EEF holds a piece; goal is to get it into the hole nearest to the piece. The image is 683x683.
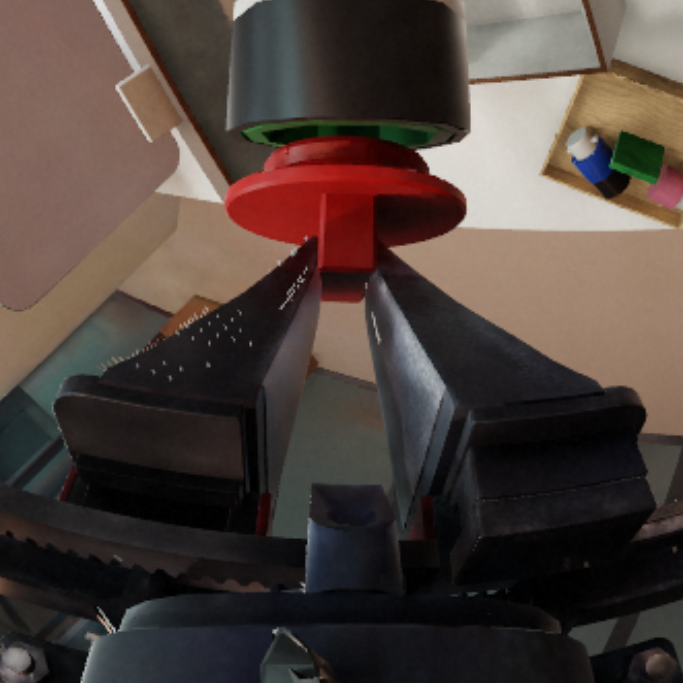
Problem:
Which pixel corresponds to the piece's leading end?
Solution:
x=346, y=167
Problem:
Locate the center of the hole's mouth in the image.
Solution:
x=348, y=139
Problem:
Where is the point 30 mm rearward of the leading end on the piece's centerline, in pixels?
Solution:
x=343, y=285
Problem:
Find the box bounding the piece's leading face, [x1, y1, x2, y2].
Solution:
[265, 134, 428, 194]
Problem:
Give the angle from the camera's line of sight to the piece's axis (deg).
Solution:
68.3°
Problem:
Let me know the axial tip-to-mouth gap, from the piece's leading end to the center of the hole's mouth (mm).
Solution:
8 mm
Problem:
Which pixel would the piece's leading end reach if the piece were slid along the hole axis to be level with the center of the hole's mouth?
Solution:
x=347, y=138
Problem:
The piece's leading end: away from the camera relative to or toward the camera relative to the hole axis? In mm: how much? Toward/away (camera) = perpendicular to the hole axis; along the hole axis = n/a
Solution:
Unclear from this view: somewhere between 7 mm toward and 9 mm away. A closer look or another angle would help.
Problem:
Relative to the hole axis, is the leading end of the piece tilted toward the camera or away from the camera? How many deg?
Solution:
away, 15.9°
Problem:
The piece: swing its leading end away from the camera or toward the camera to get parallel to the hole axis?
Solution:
toward
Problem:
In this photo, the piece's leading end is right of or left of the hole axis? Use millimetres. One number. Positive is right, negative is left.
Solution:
0
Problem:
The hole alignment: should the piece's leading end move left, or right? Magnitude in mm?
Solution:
0 mm
